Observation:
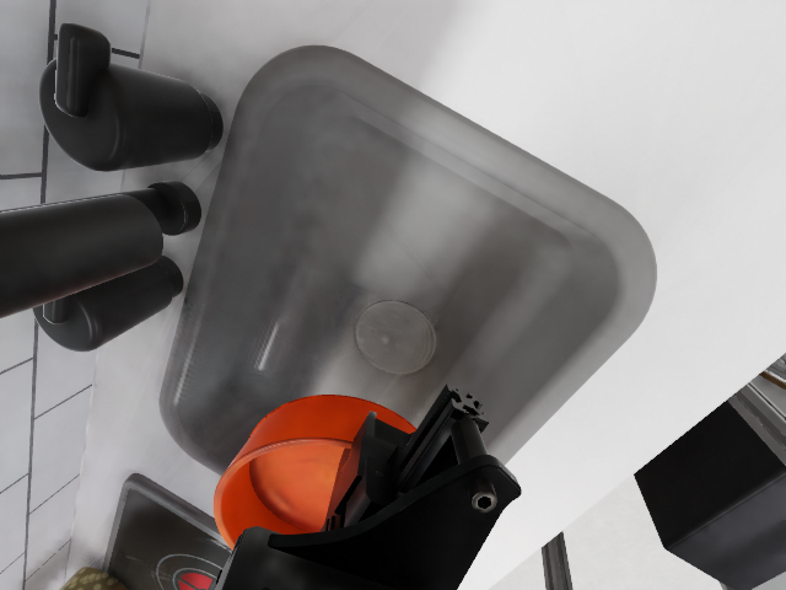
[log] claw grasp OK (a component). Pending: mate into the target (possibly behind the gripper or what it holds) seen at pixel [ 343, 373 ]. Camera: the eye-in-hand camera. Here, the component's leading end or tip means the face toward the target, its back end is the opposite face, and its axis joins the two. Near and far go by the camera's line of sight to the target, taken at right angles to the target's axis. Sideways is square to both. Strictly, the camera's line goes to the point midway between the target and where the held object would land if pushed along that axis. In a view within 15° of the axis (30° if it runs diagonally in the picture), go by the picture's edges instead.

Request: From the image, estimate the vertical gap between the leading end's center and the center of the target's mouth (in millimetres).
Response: 25.4 mm
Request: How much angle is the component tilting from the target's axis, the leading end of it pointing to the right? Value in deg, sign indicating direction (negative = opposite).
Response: -12
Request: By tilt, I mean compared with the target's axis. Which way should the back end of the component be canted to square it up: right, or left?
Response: It should be canted left.
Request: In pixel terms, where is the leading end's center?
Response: [337, 472]
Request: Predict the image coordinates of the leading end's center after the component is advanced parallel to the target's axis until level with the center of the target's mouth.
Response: [355, 433]
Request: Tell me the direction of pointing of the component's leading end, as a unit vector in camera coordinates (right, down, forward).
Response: [0.02, -0.41, 0.91]
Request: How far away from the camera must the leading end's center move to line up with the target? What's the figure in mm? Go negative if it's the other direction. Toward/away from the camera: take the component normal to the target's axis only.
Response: -30.1
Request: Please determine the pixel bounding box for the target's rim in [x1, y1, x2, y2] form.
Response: [161, 44, 665, 568]
